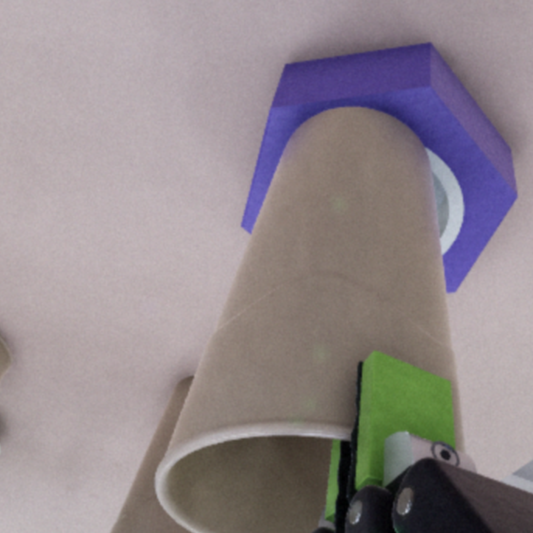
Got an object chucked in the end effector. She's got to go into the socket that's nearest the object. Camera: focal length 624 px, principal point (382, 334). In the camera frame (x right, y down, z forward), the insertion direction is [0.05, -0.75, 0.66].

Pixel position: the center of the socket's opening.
(374, 212)
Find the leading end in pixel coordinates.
(357, 172)
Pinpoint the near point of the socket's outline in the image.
(382, 147)
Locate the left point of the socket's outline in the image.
(299, 203)
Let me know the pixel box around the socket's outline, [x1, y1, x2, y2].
[299, 146, 448, 267]
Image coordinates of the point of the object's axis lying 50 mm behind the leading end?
(347, 248)
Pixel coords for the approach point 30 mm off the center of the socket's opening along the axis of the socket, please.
(370, 254)
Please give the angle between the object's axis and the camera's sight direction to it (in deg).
36 degrees
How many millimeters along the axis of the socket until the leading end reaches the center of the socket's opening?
1.2 mm
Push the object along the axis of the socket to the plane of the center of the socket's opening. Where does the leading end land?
(357, 171)
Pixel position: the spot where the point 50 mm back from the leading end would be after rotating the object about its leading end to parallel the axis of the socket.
(347, 245)
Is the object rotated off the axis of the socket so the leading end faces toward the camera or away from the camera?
toward
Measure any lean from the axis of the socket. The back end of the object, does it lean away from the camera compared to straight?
Yes
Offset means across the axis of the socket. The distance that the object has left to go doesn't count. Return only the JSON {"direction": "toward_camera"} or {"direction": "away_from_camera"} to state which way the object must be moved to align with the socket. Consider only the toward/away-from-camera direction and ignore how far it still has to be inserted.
{"direction": "away_from_camera"}
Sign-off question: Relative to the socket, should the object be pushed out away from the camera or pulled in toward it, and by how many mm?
Out away from the camera, 21.8 mm
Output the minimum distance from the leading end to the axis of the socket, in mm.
23.9 mm
